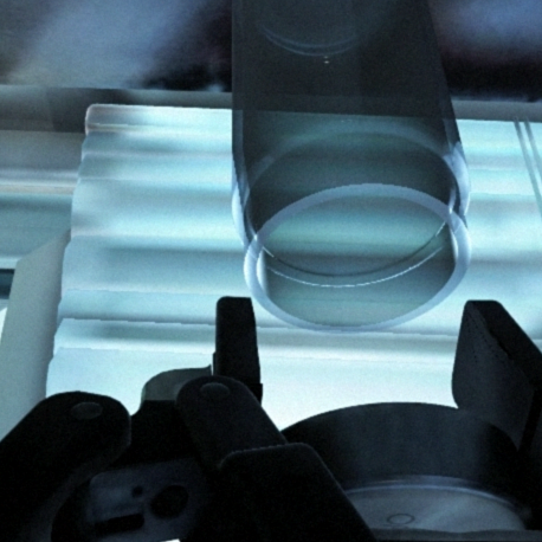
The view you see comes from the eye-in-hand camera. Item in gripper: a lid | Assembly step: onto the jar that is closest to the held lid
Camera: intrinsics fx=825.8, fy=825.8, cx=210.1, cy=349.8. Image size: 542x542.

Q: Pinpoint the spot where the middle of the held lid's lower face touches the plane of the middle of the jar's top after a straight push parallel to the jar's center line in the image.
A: [364, 333]
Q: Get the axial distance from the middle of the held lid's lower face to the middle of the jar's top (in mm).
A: 29.0
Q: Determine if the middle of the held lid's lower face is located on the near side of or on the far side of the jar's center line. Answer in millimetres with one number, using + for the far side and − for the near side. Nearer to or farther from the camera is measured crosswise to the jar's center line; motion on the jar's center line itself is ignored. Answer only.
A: 19.1
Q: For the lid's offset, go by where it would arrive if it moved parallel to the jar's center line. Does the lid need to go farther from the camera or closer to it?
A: Closer to the camera, by 19.1 mm.
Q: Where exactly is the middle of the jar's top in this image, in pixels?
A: [355, 267]
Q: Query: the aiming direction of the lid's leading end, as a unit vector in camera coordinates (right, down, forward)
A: [0.01, -0.82, 0.58]
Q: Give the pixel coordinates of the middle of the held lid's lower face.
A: [379, 469]
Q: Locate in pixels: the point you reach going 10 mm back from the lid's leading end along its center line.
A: [386, 524]
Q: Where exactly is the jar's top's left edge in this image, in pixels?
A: [244, 281]
